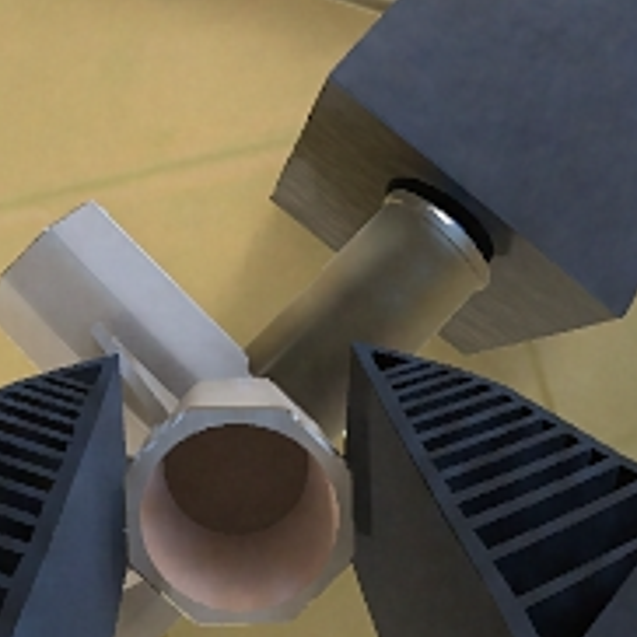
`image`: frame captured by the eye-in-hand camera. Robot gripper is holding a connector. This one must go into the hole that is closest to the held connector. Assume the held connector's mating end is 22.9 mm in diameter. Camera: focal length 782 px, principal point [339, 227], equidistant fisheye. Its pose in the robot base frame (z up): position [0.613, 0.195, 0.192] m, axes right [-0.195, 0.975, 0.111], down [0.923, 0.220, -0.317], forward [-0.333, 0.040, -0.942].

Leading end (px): [451, 225]
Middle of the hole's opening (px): [438, 221]
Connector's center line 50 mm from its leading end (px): [246, 439]
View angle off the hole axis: 67°
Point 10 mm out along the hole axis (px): [408, 263]
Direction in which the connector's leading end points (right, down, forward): [0.69, -0.70, 0.18]
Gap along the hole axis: 2.7 mm
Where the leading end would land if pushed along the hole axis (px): [459, 213]
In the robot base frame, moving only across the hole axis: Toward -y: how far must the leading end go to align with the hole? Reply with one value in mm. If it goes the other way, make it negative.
1.9
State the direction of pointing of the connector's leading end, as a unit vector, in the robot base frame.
[-0.84, 0.53, 0.13]
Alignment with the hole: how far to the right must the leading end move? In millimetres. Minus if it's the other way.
-2.1
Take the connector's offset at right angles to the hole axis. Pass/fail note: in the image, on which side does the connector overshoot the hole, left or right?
Right
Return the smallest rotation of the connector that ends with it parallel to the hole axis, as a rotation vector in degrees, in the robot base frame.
[-3, -7, 7]
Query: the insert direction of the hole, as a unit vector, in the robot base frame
[-0.91, 0.42, 0.00]
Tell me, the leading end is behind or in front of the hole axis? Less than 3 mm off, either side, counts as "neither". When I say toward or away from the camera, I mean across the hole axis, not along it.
In front
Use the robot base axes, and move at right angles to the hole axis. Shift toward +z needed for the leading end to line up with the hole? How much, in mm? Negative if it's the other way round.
-8.2
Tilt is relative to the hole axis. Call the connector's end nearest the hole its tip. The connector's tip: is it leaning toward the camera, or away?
toward
